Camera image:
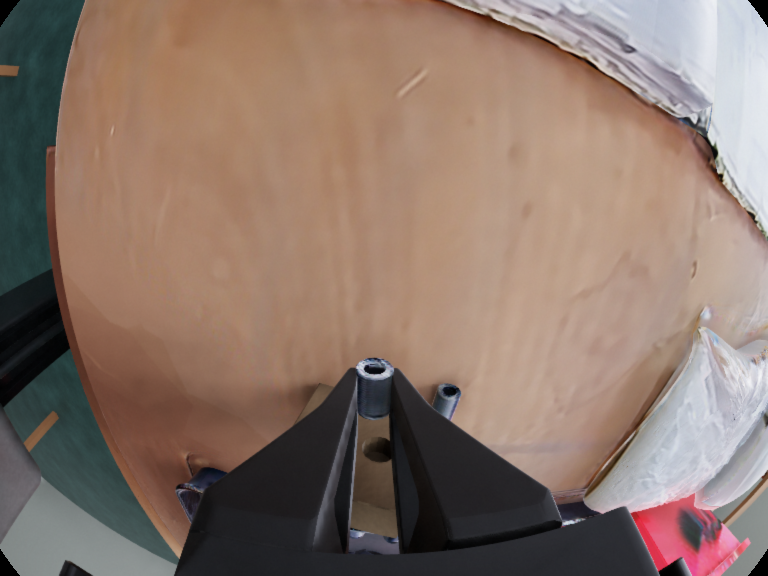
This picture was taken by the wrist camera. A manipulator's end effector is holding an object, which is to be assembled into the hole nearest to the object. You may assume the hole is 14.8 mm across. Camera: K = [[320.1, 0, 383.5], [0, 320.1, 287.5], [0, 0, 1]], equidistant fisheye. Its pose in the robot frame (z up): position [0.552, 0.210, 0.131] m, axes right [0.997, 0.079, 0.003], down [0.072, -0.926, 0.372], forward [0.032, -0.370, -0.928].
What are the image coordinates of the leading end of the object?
(373, 408)
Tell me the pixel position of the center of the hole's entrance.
(378, 449)
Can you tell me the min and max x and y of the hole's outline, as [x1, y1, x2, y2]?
[362, 436, 395, 462]
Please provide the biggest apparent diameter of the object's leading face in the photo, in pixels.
35 px
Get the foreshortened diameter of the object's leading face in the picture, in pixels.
23 px
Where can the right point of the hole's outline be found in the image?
(395, 452)
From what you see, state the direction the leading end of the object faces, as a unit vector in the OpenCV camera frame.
[-0.03, 0.93, 0.36]
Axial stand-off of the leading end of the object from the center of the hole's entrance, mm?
29 mm
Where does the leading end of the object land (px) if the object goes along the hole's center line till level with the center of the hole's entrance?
(365, 456)
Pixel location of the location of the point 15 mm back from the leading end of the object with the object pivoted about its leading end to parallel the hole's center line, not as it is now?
(379, 376)
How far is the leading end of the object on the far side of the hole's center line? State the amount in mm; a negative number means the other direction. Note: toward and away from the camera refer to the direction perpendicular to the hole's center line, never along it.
-6
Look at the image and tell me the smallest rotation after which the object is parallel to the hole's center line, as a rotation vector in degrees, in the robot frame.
[0, 0, -6]
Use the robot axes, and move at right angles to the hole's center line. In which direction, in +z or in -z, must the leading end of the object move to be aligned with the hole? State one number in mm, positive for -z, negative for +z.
5
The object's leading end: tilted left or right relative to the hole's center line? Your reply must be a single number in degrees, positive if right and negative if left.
6
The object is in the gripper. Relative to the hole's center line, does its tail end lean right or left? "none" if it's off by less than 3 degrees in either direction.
Left
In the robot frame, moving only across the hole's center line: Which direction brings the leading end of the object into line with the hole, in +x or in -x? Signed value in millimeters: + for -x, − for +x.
-6
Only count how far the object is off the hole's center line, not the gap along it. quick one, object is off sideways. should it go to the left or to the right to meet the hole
to the right
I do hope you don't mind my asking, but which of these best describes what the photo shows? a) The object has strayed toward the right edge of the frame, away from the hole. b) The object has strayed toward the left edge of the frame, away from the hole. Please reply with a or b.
b
